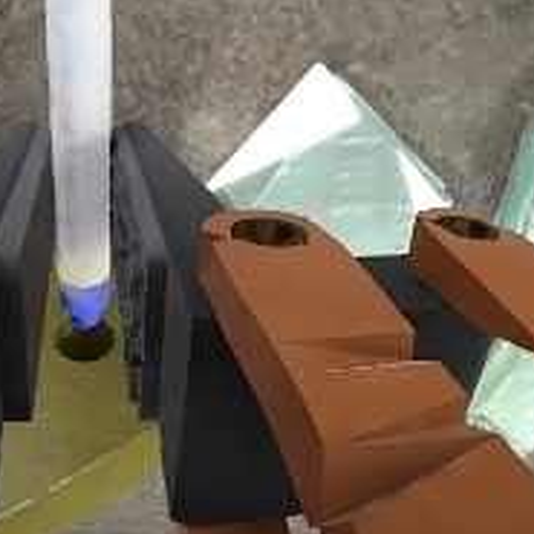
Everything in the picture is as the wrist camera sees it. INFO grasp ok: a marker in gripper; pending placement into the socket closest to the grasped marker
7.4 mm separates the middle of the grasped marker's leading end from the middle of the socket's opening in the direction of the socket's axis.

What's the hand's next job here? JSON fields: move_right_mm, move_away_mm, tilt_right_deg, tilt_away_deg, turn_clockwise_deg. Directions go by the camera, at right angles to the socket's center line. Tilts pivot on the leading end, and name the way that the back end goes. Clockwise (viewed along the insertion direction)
{"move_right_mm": 0.0, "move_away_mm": 0.0, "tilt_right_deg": 1, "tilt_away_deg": -8, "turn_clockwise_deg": 0}
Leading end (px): (84, 318)
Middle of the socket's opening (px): (84, 338)
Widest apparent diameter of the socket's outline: 60 px
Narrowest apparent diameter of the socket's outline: 47 px
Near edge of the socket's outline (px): (84, 362)
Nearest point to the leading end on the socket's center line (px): (84, 317)
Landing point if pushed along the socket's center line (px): (84, 338)
